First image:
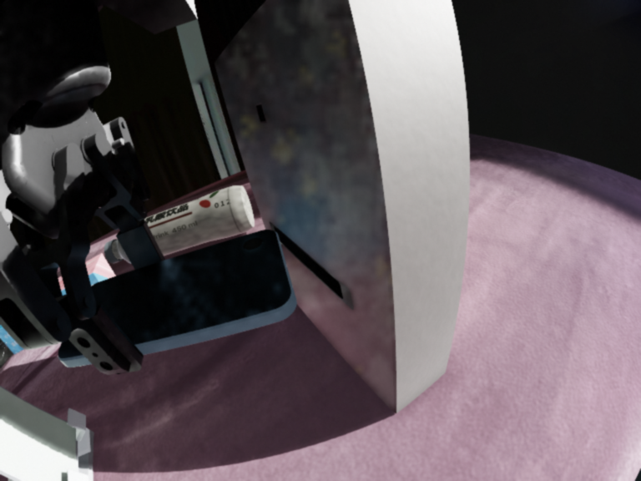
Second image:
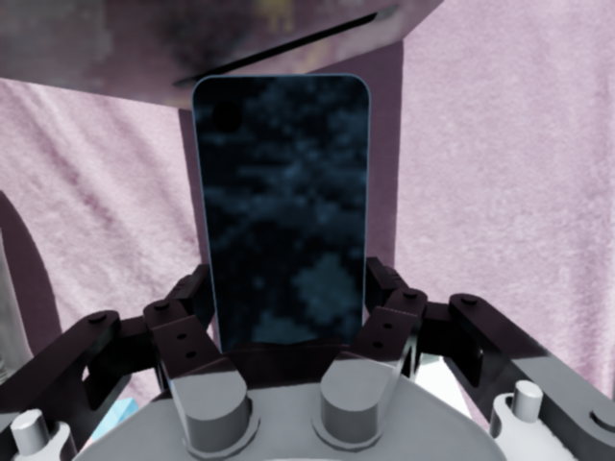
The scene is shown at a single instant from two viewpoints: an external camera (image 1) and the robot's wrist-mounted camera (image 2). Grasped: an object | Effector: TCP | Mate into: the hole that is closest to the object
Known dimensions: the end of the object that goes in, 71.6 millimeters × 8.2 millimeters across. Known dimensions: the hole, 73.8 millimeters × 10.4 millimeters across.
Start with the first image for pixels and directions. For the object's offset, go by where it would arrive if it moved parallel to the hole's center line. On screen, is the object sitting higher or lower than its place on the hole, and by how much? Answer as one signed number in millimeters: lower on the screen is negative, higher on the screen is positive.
+0.8 mm
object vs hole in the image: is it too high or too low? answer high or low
high
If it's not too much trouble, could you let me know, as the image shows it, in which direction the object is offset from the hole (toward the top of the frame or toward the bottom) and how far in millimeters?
Toward the top of the frame, 0.8 mm
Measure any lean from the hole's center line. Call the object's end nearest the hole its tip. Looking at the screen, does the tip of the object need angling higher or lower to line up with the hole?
Higher
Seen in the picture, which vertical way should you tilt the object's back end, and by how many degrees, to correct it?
Down, 10°
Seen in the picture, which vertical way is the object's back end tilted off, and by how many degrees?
Up, 10°
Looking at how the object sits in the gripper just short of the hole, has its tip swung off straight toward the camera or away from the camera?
Its tip has swung 12° toward the camera.
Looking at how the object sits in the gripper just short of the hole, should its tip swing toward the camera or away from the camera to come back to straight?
Its tip should swing 12° away from the camera.
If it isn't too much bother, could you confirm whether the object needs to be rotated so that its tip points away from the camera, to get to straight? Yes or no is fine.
Yes
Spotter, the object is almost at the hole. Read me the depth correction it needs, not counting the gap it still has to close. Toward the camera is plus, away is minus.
+3.9 mm
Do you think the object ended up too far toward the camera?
No
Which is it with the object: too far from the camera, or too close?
Too far from the camera, 3.9 mm.
